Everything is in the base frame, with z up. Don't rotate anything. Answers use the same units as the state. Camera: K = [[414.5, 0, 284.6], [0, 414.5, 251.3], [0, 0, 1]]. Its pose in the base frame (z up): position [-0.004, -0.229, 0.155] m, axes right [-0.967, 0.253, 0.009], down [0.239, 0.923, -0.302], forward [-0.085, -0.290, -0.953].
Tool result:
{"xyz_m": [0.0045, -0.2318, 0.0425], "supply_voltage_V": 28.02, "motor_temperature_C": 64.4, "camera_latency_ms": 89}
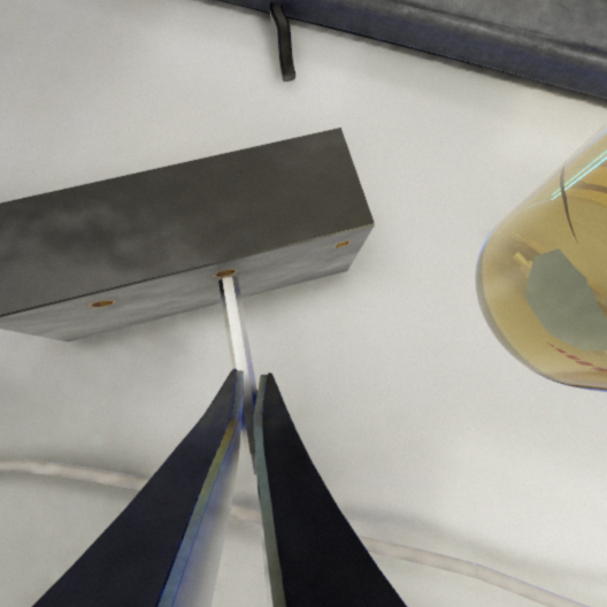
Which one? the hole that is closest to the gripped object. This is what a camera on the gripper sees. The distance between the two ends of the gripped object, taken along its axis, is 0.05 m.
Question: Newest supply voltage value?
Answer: 28.02 V
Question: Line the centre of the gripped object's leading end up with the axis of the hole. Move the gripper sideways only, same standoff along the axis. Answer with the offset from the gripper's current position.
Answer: [0.0006, 0.0000, -0.0030]
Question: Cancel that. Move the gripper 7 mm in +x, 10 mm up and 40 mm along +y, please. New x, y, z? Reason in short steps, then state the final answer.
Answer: Now at [0.0045, -0.2318, 0.0425]
Move by [0.0070, 0.0400, 0.0100]
x: 0.0045 + 0.0070 = 0.0115
y: -0.2318 + 0.0400 = -0.1918
z: 0.0425 + 0.0100 = 0.0525
So: [0.0115, -0.1918, 0.0525]
